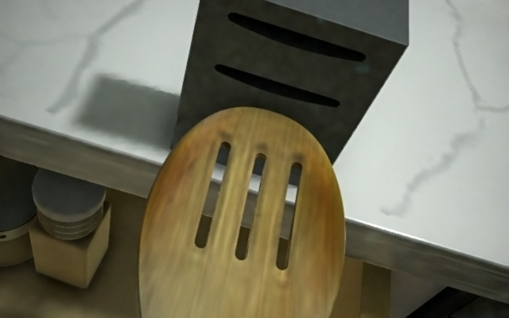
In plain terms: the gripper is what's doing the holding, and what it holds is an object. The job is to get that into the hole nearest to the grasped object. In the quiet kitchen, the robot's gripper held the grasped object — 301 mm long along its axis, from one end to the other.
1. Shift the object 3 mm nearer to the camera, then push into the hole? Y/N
Yes. It's already straight, so go ahead.
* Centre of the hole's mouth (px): (276, 88)
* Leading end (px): (271, 112)
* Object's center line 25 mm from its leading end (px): (259, 168)
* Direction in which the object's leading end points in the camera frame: [0.17, -0.78, 0.60]
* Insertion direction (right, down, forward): [0.17, -0.77, 0.61]
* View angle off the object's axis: 47.8°
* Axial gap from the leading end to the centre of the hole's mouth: 9 mm
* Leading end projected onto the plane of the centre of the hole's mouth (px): (275, 94)
